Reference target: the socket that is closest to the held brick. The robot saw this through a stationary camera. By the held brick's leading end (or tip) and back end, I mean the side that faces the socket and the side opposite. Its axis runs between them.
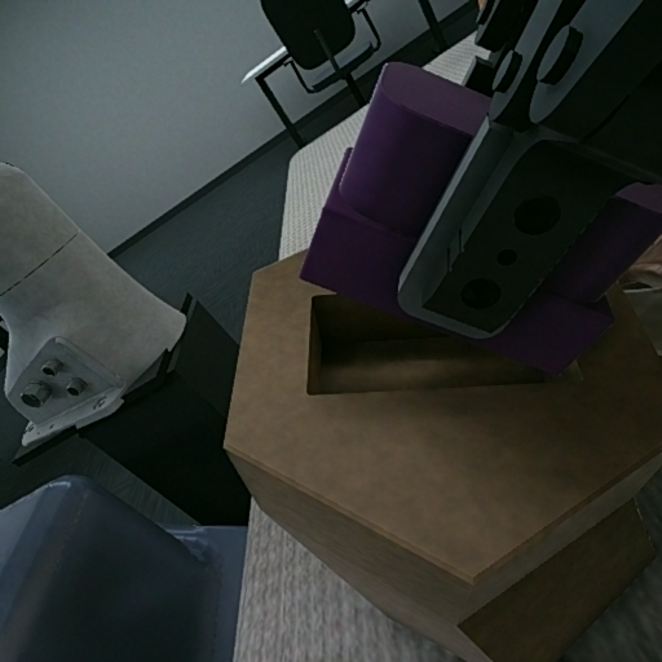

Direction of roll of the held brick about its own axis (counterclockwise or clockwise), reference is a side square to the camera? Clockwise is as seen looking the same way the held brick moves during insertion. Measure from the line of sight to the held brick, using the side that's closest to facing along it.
Counterclockwise
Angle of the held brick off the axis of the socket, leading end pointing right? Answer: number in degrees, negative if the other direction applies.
-23.4
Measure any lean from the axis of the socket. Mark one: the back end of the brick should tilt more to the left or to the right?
left
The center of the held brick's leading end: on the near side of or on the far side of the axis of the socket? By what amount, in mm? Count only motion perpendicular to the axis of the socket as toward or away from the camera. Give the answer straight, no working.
Near side, 0.4 mm
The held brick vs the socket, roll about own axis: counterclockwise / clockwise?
Clockwise
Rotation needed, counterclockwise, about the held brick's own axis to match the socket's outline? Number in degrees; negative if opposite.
10.3
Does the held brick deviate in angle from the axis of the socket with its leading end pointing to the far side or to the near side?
Near side
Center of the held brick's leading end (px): (433, 287)
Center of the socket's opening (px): (432, 333)
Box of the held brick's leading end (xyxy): [297, 209, 560, 377]
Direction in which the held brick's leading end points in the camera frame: [-0.31, 0.67, 0.67]
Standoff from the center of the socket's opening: 17.7 mm
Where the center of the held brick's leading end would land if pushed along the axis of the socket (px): (430, 334)
